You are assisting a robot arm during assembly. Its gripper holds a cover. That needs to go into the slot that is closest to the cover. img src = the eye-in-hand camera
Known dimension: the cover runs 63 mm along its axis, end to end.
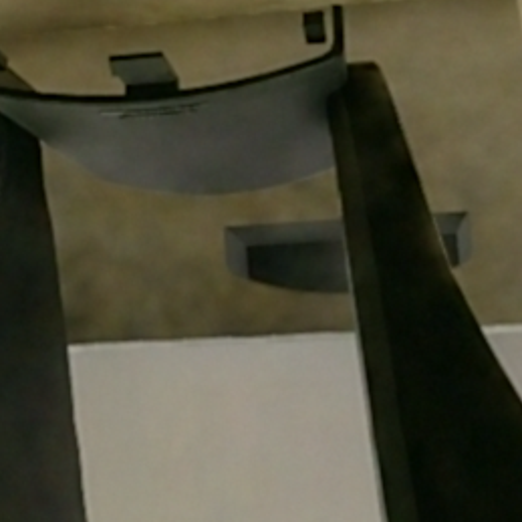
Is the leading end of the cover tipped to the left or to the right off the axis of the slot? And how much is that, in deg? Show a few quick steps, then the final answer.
Leading end at (223, 168)
50 mm back along its center line: (160, 80)
If it were straight, that would be at (151, 80)
The difference has a component of 9.1 px to the right
At about 9.44 px/mm, that's 9.1 / 9.44 = 1.0 mm
Its rear end leans asin(1.0 / 50) = 1° that way, so its leading end points to the left
Final answer: 1° left

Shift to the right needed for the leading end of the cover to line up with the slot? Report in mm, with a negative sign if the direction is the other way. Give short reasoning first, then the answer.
Leading end at (223, 168), slot at (346, 255)
Gap along the axis ≈ 30.7 mm
Pushed straight in, it lands at (249, 200)
Its miss has a component of 95.3 px to the left
Scale that way ≈ 5.7 px/mm
Offset = 95.3 / 5.7 = 16.7 mm
Final answer: +16.7

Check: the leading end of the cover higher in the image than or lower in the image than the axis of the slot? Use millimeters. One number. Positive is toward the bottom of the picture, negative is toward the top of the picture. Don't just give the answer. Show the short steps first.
Leading end at (223, 168), slot at (346, 255)
Gap along the axis ≈ 30.7 mm
Pushed straight in, it lands at (249, 200)
Its miss has a component of 57.6 px toward the top of the picture
Scale that way ≈ 5.76 px/mm
Offset = 57.6 / 5.76 = 10.0 mm
Final answer: -10.0
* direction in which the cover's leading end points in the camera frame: [0.16, 0.32, 0.93]
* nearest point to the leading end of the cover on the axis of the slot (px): (339, 233)
